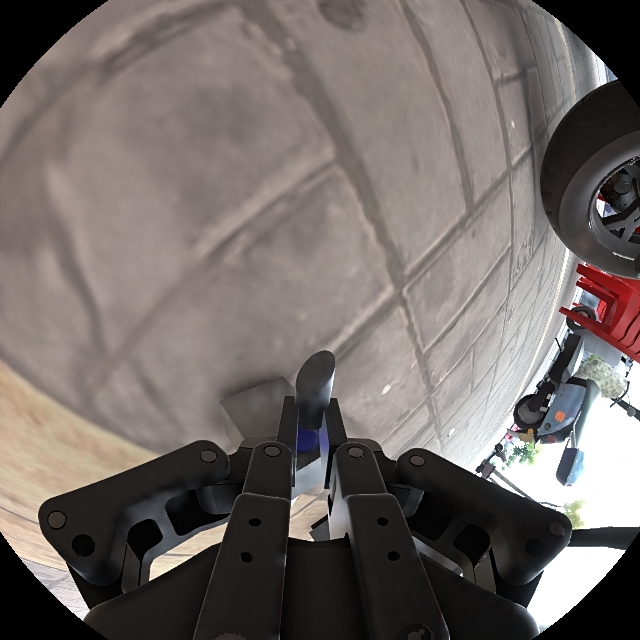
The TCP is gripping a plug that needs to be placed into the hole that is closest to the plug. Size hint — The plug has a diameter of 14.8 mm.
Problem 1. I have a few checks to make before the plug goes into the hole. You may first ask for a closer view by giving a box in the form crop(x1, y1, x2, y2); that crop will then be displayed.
crop(230, 330, 380, 480)
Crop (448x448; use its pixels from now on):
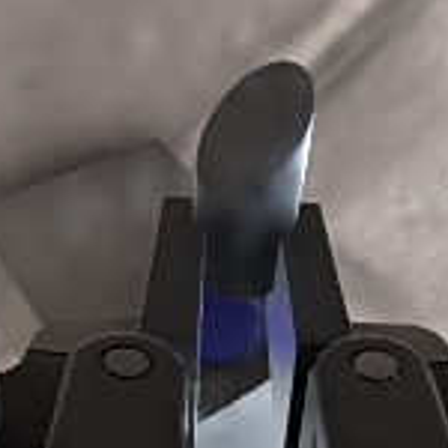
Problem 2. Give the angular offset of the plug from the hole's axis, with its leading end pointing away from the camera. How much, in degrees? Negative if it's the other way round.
-0.3
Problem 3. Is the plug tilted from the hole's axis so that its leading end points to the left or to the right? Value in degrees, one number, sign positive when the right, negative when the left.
+0.5
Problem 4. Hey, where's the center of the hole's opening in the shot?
(213, 323)
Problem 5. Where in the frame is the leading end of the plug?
(238, 271)
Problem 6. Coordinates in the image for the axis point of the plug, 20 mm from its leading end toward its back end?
(248, 178)
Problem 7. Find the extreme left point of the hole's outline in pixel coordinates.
(165, 317)
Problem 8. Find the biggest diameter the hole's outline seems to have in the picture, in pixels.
95 px
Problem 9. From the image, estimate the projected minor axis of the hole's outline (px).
74 px
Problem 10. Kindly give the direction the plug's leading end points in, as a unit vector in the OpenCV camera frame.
[-0.09, 0.88, 0.47]
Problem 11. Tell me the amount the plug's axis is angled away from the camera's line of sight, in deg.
40.3 degrees
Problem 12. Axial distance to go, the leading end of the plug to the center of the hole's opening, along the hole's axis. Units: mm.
12 mm
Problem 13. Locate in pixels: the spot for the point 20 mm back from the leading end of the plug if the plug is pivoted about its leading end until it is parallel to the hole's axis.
(249, 179)
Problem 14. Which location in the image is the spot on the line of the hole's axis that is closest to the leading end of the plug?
(217, 277)
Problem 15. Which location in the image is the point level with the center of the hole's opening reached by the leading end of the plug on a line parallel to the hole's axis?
(232, 316)
